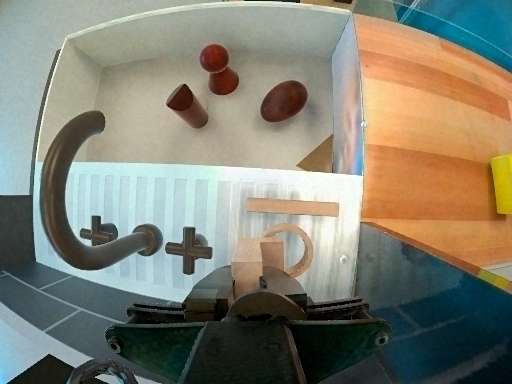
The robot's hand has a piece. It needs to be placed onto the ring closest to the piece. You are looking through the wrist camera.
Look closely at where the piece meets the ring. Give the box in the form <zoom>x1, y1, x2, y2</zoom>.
<zoom>190, 170, 360, 340</zoom>
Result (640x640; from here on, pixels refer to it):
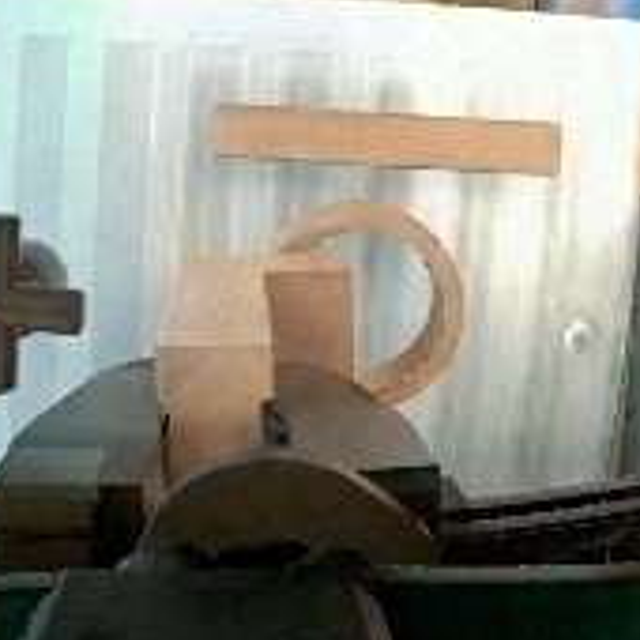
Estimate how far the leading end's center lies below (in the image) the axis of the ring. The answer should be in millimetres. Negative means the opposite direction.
2.3
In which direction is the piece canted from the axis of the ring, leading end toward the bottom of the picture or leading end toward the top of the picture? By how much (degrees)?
Up, 1 deg
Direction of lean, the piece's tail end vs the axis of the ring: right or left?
Right
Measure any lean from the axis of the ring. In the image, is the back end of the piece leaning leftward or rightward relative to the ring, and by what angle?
Rightward, 4°
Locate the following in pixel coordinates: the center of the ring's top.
(360, 313)
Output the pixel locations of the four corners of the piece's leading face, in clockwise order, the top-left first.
(180, 257), (342, 251), (344, 395), (187, 401)
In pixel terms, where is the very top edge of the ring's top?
(361, 207)
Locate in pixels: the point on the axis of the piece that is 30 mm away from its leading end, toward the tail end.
(270, 381)
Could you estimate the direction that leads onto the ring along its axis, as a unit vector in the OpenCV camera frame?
[0.05, 0.01, 1.00]
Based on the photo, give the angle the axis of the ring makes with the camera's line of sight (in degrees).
15 deg
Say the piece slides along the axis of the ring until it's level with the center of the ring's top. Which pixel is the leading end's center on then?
(264, 325)
